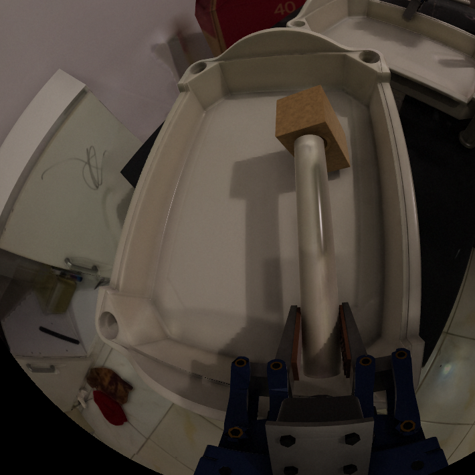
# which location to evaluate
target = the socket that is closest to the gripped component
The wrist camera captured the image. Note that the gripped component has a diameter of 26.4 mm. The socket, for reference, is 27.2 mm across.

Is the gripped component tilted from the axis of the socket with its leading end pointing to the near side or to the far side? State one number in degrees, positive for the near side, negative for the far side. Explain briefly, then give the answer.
Leading end at (308, 143)
50 mm back along its center line: (312, 195)
If it were straight, that would be at (312, 195)
The difference has a component of 0.9 px to the far side
At about 0.5 px/mm, that's 0.9 / 0.5 = 1.8 mm
Its back end leans asin(1.8 / 50) = 2° that way, so its leading end points to the near side
Answer: +2

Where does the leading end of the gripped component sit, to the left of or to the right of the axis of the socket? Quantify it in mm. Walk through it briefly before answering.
Leading end at (308, 143), socket at (312, 144)
Gap along the axis ≈ 2.2 mm
Pushed straight in, it lands at (308, 141)
Its miss has a component of 3.6 px left
Scale that way ≈ 1.11 px/mm
Offset = 3.6 / 1.11 = 3.2 mm
Answer: 3.2 mm left

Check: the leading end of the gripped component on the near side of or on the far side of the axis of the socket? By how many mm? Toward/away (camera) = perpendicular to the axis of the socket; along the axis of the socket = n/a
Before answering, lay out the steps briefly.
Leading end at (308, 143), socket at (312, 144)
Gap along the axis ≈ 2.2 mm
Pushed straight in, it lands at (308, 141)
Its miss has a component of 3.9 px to the near side
Scale that way ≈ 0.65 px/mm
Offset = 3.9 / 0.65 = 6.0 mm
Answer: 6.0 mm to the near side
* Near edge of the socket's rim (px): (312, 135)
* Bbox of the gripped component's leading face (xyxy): [294, 134, 323, 150]
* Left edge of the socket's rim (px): (297, 145)
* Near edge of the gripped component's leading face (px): (308, 134)
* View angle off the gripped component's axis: 56°
